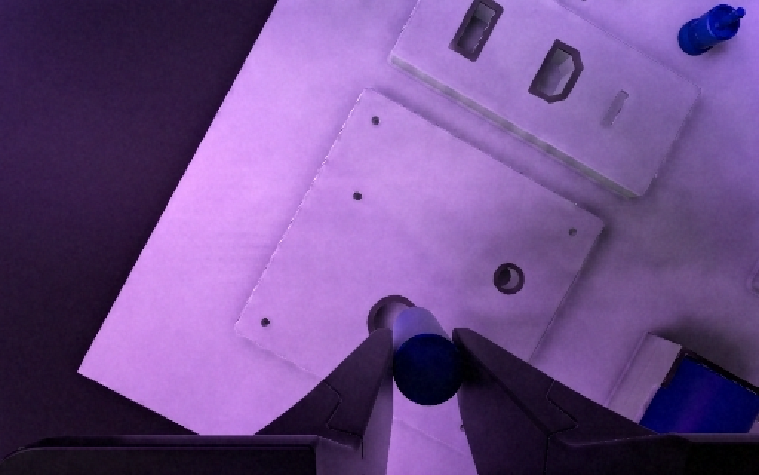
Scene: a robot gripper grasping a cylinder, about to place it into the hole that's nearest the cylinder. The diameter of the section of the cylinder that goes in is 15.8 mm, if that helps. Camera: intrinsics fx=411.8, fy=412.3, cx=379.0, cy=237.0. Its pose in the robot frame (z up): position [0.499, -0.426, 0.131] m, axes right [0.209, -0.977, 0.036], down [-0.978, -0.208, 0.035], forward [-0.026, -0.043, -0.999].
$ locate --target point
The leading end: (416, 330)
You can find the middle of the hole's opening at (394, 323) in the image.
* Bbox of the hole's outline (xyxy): [372, 301, 415, 344]
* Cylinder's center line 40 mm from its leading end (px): (424, 358)
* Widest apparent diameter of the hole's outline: 43 px
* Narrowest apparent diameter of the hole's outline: 42 px
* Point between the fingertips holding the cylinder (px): (416, 347)
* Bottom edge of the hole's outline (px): (394, 344)
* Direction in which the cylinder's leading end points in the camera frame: [0.04, 0.05, 1.00]
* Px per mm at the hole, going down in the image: 2.5
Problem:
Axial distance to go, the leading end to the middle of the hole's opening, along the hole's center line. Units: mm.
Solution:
Hard to tell when looking along the axis: about 9 to 27 mm. A side view would help.
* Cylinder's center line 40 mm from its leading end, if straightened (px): (436, 372)
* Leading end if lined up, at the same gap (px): (399, 340)
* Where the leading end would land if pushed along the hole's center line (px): (408, 314)
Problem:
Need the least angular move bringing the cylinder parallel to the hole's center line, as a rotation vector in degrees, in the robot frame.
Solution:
[5, -4, 0]
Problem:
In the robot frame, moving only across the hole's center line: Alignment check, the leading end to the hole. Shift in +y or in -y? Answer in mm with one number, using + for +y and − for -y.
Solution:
+4.8
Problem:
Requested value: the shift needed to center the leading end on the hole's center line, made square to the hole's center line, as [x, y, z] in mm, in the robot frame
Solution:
[-4.7, 4.8, 0.0]
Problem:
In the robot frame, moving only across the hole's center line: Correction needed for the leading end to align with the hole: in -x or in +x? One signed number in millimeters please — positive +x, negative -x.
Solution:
-4.7
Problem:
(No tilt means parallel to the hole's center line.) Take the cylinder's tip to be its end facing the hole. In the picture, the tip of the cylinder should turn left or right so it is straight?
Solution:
left
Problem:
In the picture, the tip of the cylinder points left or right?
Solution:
right
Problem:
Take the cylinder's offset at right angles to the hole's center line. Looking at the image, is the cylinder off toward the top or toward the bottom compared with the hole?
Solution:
It's off toward the top of the image.
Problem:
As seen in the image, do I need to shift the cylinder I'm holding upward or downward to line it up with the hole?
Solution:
downward
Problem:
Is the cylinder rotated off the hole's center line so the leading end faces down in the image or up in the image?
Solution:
Down
